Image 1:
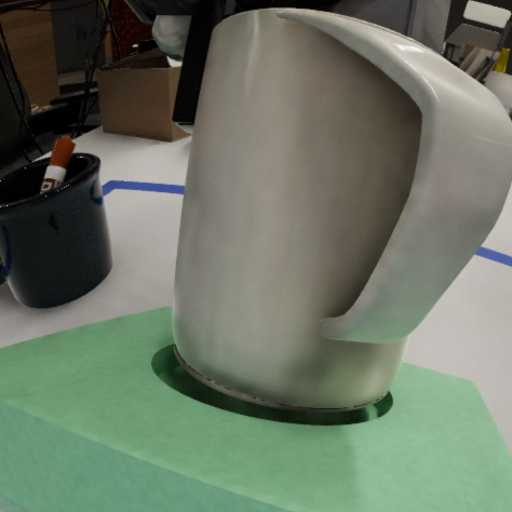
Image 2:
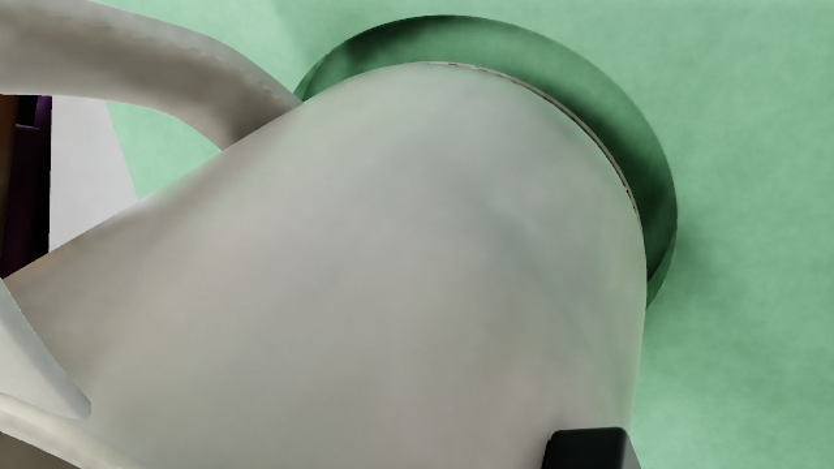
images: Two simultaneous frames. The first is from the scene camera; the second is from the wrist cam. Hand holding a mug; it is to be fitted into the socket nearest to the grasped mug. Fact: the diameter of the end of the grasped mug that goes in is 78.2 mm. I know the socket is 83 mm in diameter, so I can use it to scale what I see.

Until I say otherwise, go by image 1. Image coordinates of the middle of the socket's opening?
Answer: [274, 371]
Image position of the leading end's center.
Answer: [284, 356]
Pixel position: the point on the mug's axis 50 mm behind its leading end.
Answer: [311, 213]
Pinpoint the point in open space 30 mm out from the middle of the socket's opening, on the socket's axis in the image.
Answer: [290, 284]
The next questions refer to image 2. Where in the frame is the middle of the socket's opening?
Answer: [460, 217]
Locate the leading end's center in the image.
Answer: [449, 247]
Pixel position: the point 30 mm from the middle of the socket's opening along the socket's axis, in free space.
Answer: [416, 308]
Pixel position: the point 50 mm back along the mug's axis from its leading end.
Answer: [346, 400]
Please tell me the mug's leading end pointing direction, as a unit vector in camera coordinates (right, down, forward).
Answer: [0.34, -0.44, 0.83]
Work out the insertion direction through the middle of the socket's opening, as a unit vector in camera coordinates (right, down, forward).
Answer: [0.30, -0.54, 0.79]
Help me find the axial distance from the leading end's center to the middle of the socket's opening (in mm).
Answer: 5 mm
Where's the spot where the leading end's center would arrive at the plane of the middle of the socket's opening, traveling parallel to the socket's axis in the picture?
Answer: [455, 234]
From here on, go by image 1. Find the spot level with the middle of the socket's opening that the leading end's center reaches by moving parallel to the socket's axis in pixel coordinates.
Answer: [282, 369]
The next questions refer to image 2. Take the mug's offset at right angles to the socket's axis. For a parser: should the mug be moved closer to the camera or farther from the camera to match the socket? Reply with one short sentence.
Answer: It should be moved closer to the camera.
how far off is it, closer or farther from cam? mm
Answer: farther, 5 mm
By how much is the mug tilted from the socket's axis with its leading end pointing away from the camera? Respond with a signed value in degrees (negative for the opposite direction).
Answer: +5
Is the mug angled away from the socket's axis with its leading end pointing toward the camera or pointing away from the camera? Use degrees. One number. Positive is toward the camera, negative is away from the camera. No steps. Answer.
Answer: -5
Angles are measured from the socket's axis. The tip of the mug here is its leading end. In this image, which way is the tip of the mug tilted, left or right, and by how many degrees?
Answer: Right, 4 degrees
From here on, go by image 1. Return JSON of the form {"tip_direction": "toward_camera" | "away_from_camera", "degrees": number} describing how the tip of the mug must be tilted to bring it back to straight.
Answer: {"tip_direction": "toward_camera", "degrees": 7}
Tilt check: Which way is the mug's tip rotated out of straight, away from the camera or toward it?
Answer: The tip is rotated 7° away from the camera.
